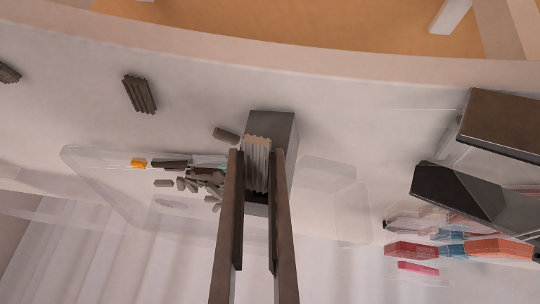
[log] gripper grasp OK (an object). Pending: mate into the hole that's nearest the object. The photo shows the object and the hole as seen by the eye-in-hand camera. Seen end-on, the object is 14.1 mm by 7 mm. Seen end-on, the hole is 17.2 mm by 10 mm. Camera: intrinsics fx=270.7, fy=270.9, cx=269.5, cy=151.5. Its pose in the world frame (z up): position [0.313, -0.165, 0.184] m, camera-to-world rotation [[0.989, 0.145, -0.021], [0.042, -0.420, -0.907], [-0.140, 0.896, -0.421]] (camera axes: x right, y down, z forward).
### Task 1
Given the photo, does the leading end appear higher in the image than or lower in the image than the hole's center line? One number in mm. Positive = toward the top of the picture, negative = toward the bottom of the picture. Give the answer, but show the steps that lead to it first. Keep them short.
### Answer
Leading end at (255, 187), hole at (257, 188)
Gap along the axis ≈ 3.3 mm
Pushed straight in, it lands at (257, 188)
Its miss has a component of 0.7 px toward the bottom of the picture
Scale that way ≈ 1.63 px/mm
Offset = 0.7 / 1.63 = 0.4 mm
Answer: -0.4
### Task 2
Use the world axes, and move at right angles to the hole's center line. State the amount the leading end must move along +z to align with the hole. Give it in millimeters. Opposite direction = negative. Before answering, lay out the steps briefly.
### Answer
Move right ≈ 0.2 mm, along [0.96, 0.22, -0.14]
Move toward the bottom of the picture ≈ -0.5 mm, along [0.14, 0.03, 0.99]
z: 0.2 × -0.14 + -0.5 × 0.99 = -0.5 mm
Answer: -0.5
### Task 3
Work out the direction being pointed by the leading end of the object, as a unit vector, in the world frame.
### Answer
[0.05, -0.93, 0.36]
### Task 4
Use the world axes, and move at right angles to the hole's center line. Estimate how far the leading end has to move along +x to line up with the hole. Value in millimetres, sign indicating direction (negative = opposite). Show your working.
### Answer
Move right ≈ 0.2 mm, along [0.96, 0.22, -0.14]
Move toward the bottom of the picture ≈ -0.5 mm, along [0.14, 0.03, 0.99]
x: 0.2 × 0.96 + -0.5 × 0.14 = 0.1 mm
Answer: 0.1
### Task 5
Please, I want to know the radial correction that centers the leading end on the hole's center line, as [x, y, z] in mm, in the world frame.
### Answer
[0.1, 0.0, -0.5]
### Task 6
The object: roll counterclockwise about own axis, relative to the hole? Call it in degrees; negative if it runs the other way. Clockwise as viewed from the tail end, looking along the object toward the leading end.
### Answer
-2
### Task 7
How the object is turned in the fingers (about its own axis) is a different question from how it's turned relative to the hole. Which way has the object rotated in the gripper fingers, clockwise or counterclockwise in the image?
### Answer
Clockwise
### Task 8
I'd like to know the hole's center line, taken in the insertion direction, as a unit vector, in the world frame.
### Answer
[0.23, -0.97, 0.00]
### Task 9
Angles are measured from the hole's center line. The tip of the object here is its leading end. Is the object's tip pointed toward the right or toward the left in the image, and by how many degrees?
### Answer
Toward the left, 12°
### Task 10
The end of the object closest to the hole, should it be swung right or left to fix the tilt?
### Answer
It should be swung right.
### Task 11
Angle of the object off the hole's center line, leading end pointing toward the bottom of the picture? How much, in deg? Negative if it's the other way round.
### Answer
20
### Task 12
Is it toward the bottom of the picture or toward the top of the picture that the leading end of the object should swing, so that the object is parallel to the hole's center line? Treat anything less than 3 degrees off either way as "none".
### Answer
Up
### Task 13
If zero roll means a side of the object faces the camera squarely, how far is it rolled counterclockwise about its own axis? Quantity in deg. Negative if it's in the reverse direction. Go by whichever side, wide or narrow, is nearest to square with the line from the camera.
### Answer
-17
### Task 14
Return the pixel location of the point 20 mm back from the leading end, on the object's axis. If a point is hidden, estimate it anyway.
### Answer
(256, 162)
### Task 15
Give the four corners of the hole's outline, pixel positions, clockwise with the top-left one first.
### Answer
(245, 178), (273, 182), (269, 198), (241, 194)
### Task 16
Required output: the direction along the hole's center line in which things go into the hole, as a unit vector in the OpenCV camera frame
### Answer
[0.18, 0.44, 0.88]
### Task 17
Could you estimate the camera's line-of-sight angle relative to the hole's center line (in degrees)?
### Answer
23 degrees
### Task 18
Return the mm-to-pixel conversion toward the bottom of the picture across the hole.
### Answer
1.6
